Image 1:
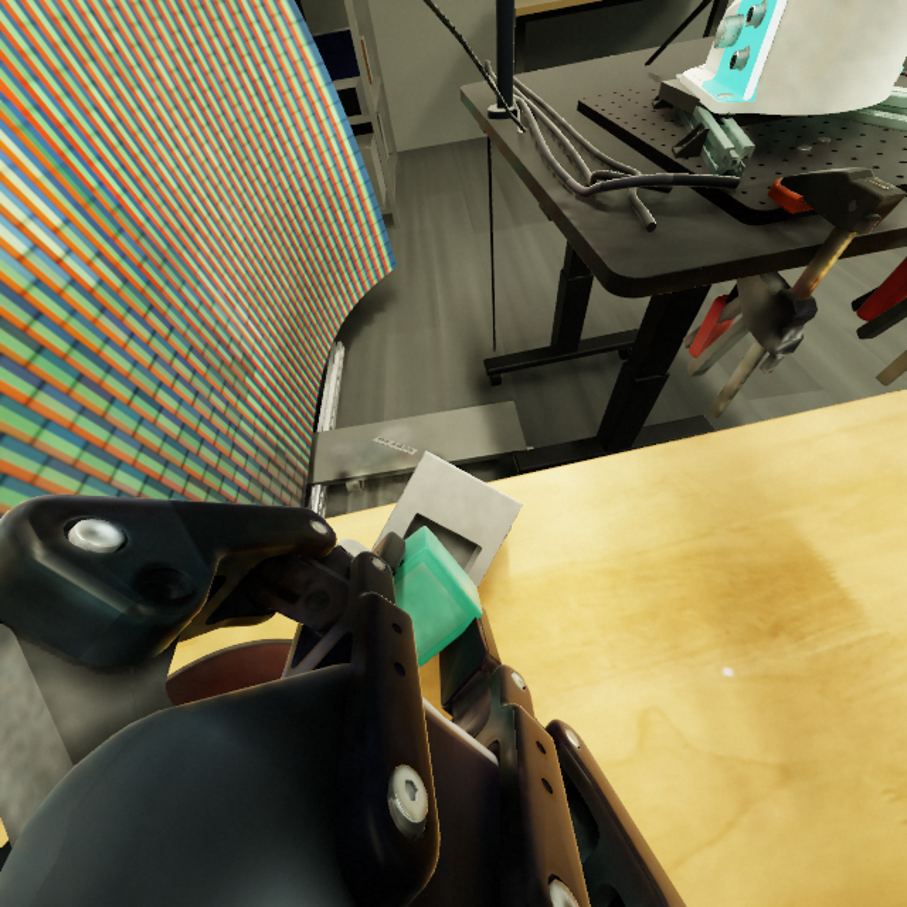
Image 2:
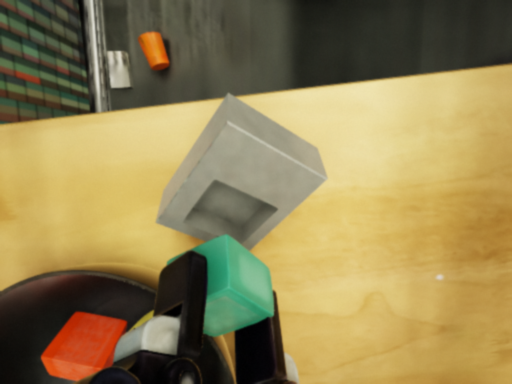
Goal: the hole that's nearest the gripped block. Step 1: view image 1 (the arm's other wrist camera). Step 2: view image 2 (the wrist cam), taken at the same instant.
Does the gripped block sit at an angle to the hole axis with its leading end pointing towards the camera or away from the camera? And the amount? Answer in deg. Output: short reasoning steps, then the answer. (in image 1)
If it were straight, the gripped block would be seen about 20° from end-on
It's seen about 23° from end-on
Its rear end leans 23 - 20 = 3° away from the camera, so its leading end points towards the camera
Final answer: 3 deg towards
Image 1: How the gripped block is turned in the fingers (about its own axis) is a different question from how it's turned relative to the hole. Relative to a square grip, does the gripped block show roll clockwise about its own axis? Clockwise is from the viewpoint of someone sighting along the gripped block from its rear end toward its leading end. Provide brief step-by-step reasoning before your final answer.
Across its leading end, its midline runs from x=389, y=604 to x=451, y=555
Square in the fingers, that would run from x=394, y=608 to x=446, y=550
So it's rolled about 10° clockwise
Final answer: Yes
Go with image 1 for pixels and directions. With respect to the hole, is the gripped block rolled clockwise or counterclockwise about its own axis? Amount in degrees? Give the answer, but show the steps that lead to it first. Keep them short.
Across its leading end, its midline runs from x=389, y=604 to x=451, y=555
Matched to the hole, that would run from x=401, y=613 to x=439, y=545
So it's rolled about 23° clockwise
Final answer: 23 deg clockwise
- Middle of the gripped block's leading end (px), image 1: x=420, y=579
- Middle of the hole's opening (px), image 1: x=432, y=560
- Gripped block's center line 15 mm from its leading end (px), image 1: x=418, y=595
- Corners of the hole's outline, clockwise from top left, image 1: x=416, y=511, x=483, y=547, x=449, y=609, x=382, y=574
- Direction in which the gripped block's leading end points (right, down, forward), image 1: [-0.05, -0.05, 1.00]
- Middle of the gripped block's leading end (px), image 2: x=219, y=263
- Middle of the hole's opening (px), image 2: x=229, y=215
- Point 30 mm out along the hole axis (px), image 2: x=228, y=262
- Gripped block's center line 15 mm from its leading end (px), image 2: x=219, y=295
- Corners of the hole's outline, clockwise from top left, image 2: x=214, y=178, x=279, y=208, x=241, y=245, x=180, y=221
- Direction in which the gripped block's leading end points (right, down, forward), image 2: [-0.07, -0.71, 0.70]
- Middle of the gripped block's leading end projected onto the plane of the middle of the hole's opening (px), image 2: x=221, y=212
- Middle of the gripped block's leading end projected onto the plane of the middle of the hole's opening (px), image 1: x=424, y=557
